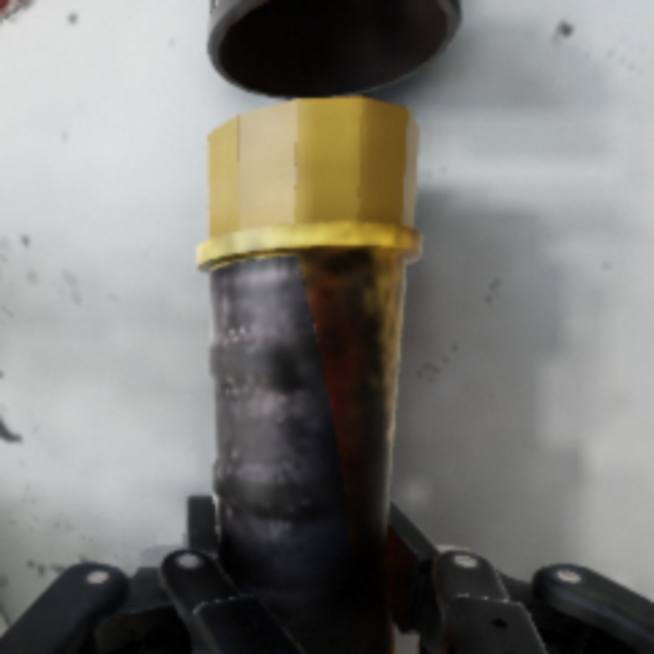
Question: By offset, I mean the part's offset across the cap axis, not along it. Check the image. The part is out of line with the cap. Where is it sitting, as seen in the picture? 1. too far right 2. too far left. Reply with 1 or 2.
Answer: 2

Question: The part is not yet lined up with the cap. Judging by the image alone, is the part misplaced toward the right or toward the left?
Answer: Toward the left
